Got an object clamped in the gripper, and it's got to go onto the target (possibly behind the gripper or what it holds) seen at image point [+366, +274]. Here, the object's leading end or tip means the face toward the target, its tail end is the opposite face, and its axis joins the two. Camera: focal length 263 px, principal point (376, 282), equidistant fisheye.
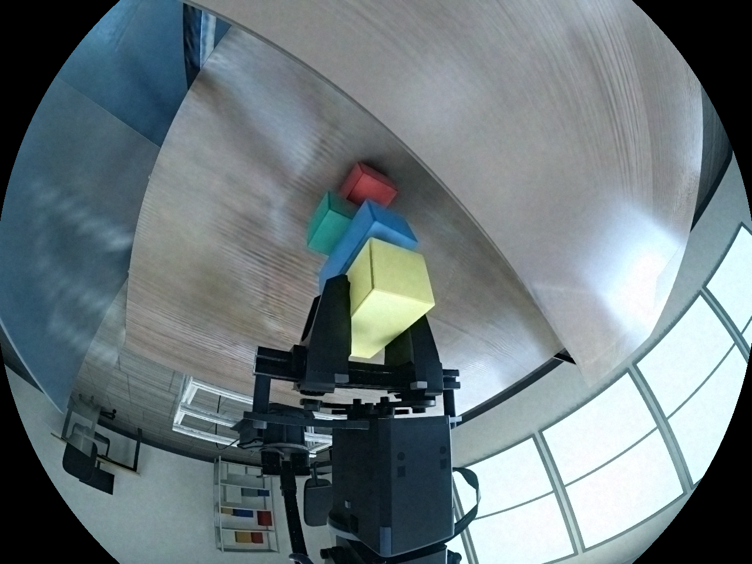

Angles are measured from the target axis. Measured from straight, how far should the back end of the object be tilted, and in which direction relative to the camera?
9°, toward the camera
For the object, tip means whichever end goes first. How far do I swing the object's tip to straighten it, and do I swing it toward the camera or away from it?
9°, away from the camera
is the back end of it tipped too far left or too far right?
left
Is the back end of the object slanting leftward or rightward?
It slants leftward.
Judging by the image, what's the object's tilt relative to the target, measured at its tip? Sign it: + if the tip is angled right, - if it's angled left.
9°
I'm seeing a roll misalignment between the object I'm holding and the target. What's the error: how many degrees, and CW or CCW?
7° CCW
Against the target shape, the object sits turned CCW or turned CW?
CCW
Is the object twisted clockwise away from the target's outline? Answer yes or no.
No
